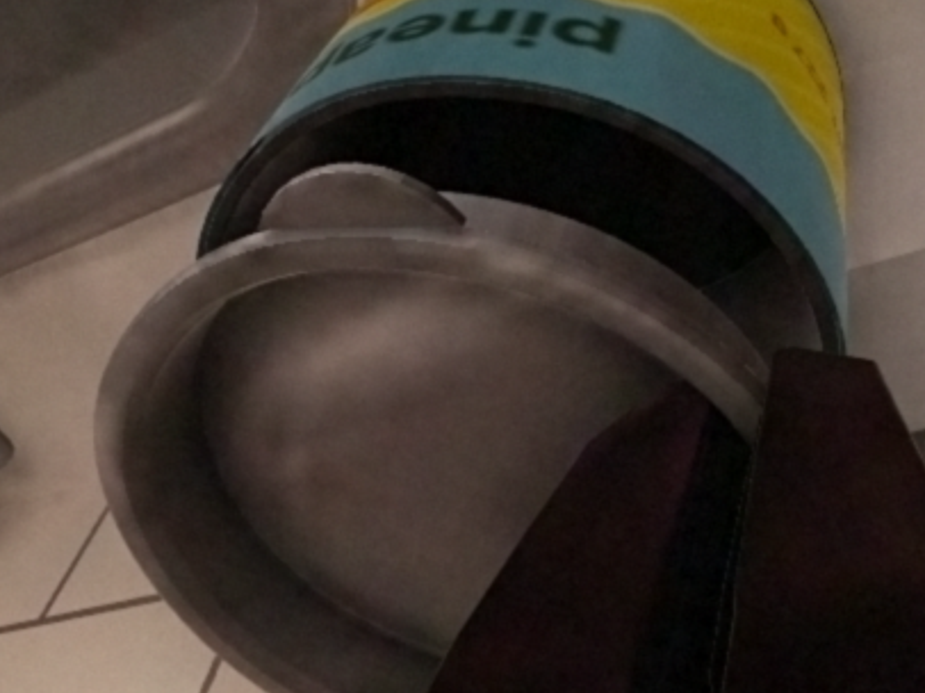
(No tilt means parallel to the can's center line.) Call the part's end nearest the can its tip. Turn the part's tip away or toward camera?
toward
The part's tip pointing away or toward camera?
away
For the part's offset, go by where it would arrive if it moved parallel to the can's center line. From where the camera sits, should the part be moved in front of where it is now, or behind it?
in front
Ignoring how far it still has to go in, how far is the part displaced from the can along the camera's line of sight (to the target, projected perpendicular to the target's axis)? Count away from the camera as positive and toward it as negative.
+4 mm
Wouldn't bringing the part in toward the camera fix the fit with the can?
Yes
